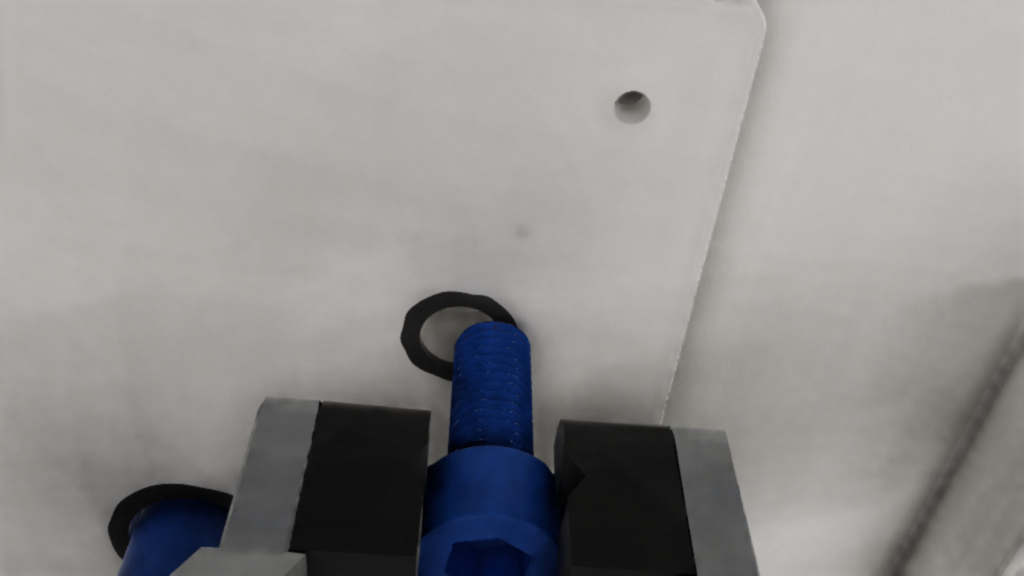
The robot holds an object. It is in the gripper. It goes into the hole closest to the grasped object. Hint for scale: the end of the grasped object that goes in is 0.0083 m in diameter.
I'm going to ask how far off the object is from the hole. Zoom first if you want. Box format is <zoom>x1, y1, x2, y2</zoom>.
<zoom>310, 196, 690, 576</zoom>
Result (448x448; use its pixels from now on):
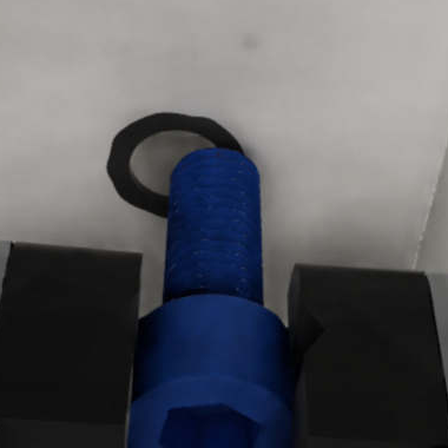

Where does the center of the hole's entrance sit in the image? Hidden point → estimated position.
x=177, y=168

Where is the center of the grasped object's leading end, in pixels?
x=215, y=178

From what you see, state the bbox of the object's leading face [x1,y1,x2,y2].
[170, 142, 260, 211]

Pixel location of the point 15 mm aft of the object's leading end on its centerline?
x=211, y=298

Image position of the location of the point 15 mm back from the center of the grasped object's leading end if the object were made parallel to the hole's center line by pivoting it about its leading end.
x=212, y=298

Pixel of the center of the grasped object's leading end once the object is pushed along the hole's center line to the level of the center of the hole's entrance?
x=215, y=171

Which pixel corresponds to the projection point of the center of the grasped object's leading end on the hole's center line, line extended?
x=176, y=175

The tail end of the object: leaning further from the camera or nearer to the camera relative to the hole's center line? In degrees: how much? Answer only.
0°

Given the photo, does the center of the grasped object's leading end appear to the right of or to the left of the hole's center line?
right

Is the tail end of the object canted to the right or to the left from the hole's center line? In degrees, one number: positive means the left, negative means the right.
0
